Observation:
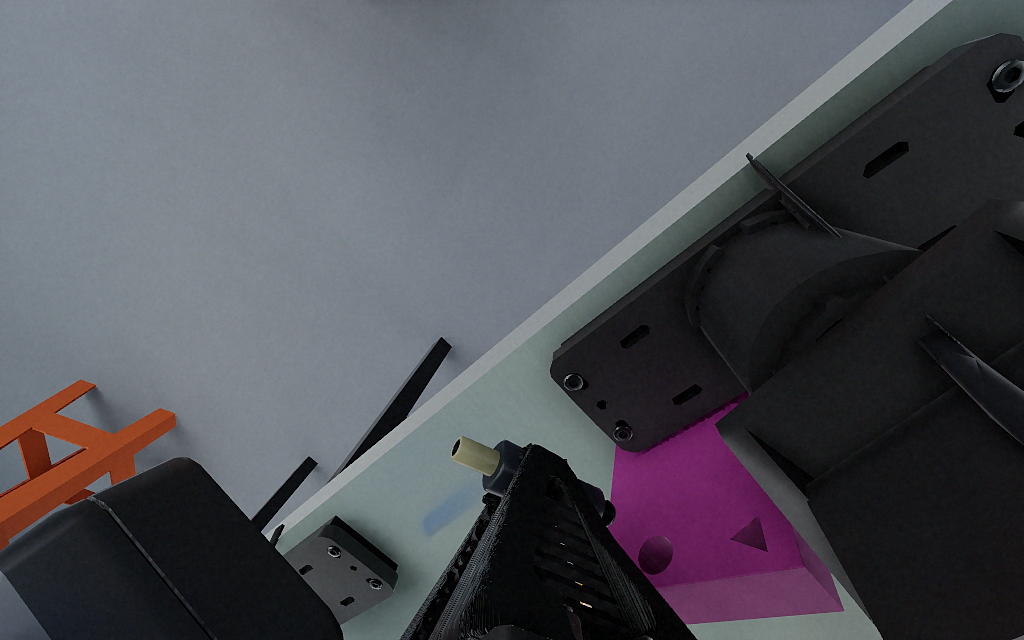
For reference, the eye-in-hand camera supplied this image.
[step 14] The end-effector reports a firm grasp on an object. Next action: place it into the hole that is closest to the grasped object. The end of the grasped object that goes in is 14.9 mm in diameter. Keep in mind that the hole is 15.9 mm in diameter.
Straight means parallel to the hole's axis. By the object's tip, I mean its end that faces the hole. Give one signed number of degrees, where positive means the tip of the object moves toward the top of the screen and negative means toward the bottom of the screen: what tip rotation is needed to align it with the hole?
-17.5
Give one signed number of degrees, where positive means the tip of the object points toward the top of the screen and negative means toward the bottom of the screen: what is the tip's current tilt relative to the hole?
17.5
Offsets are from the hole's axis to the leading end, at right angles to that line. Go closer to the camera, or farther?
Farther.
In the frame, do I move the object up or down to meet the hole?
up
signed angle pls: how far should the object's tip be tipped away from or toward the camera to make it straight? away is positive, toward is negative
-1.8°
